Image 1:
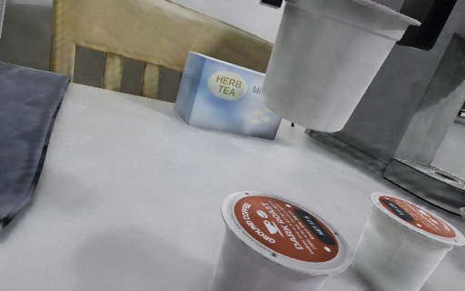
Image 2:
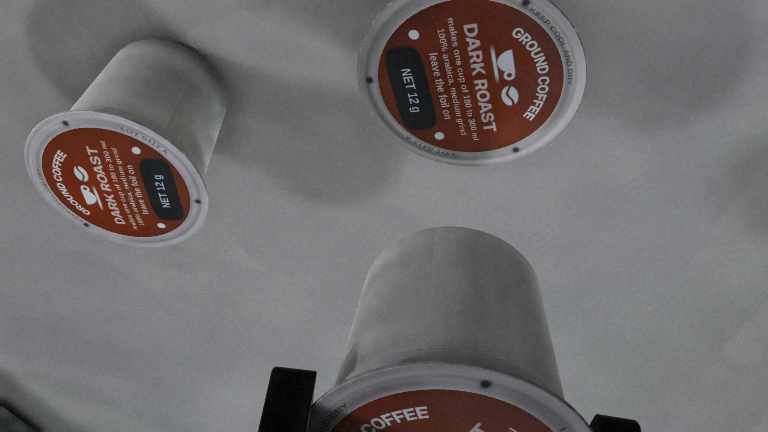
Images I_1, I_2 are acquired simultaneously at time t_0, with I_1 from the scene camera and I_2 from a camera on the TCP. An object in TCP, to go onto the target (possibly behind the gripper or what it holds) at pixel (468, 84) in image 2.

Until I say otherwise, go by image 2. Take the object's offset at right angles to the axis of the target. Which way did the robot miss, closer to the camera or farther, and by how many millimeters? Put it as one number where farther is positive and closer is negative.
+26.9 mm

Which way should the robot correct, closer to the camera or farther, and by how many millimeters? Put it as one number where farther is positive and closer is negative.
-26.9 mm

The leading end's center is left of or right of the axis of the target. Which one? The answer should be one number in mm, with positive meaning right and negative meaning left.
0.0

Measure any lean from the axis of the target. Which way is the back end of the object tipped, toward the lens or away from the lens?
Toward the lens

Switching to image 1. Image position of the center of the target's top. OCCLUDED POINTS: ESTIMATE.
(286, 222)

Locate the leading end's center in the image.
(300, 111)

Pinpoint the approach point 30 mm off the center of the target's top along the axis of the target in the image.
(316, 149)

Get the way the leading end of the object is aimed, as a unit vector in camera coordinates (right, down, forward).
[-0.29, 0.84, 0.46]

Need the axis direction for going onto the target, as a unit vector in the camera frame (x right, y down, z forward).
[-0.30, 0.91, 0.28]

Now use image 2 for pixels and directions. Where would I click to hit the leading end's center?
(451, 294)

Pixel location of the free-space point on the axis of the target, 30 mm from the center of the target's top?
(461, 176)

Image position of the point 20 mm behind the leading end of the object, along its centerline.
(448, 363)

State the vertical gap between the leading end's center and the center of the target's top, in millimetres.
38.0

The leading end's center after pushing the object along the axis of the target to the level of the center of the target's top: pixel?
(461, 174)

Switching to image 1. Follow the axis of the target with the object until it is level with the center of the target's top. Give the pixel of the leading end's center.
(270, 189)

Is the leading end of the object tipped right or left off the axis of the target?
left

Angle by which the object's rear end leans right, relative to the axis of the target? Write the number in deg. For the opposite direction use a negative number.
+2.9
